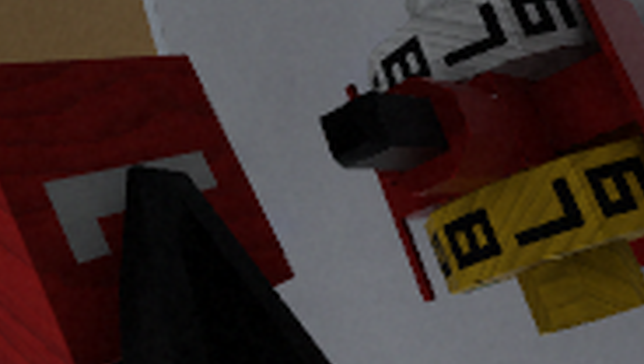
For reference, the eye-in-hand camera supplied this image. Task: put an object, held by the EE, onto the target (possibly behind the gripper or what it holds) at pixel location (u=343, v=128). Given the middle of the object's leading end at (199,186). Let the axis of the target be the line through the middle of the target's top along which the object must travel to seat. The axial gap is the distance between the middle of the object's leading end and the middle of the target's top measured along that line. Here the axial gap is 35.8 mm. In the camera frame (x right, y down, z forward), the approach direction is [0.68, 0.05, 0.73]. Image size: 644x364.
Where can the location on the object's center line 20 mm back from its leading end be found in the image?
(119,206)
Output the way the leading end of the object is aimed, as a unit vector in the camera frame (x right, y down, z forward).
[0.60, -0.08, 0.80]
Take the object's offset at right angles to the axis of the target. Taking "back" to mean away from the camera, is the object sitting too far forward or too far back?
too far back
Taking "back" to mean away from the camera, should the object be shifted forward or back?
forward
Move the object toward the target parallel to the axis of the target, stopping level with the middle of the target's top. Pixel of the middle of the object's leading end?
(322,184)
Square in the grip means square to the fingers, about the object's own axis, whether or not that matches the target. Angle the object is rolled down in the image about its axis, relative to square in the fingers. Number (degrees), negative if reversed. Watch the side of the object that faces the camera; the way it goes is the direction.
0
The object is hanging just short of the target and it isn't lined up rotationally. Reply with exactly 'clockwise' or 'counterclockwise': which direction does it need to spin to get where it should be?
clockwise
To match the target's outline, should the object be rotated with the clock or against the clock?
with
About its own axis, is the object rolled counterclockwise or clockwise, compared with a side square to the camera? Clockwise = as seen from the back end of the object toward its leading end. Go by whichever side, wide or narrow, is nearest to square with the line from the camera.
Counterclockwise
